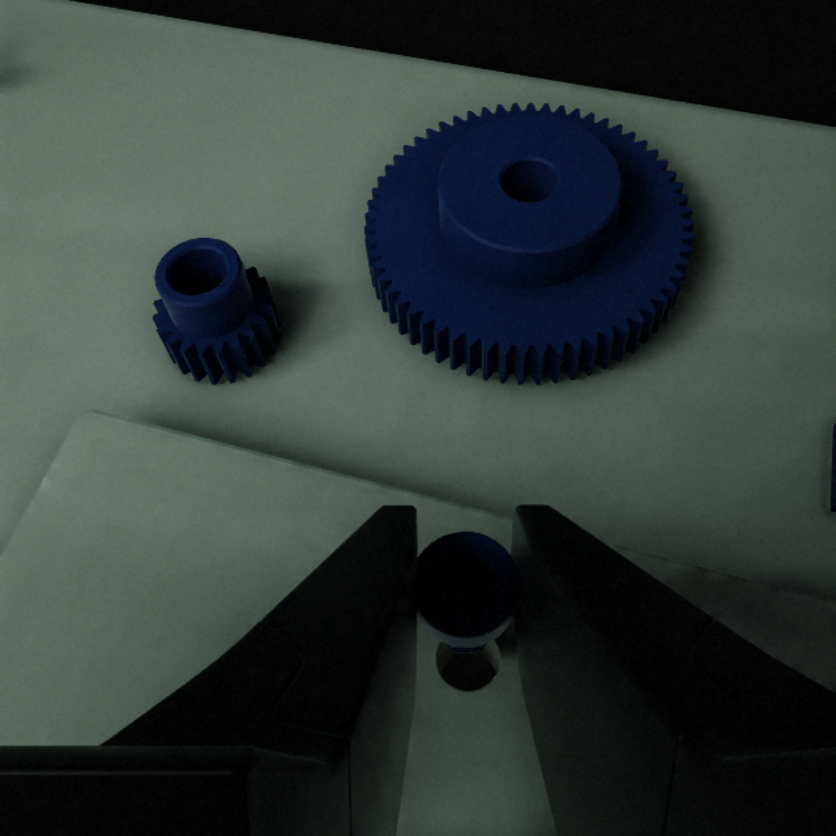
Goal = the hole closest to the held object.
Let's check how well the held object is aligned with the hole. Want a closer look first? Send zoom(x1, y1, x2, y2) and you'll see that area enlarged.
zoom(330, 510, 550, 730)
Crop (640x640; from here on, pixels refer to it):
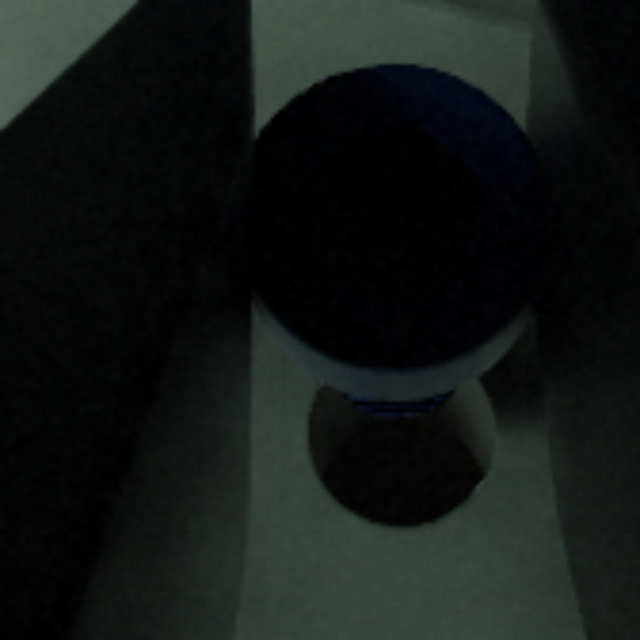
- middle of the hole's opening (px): [401, 431]
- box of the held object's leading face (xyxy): [314, 253, 477, 417]
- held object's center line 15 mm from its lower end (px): [394, 275]
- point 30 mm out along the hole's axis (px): [394, 234]
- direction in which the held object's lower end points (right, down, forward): [0.05, 0.38, 0.92]
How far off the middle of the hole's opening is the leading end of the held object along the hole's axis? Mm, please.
Can't tell exactly from nearly end-on: roughly 0 to 8 mm. A look from the side would settle it.
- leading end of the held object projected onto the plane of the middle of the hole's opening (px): [396, 357]
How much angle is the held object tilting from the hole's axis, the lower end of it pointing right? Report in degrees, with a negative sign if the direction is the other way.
0
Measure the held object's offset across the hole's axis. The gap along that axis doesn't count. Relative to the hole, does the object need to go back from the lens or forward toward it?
Forward toward the lens, 3.7 mm.
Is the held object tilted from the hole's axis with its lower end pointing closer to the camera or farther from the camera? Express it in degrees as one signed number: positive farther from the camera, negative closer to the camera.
+7
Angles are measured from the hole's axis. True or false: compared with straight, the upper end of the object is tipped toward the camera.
True
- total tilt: 7 degrees
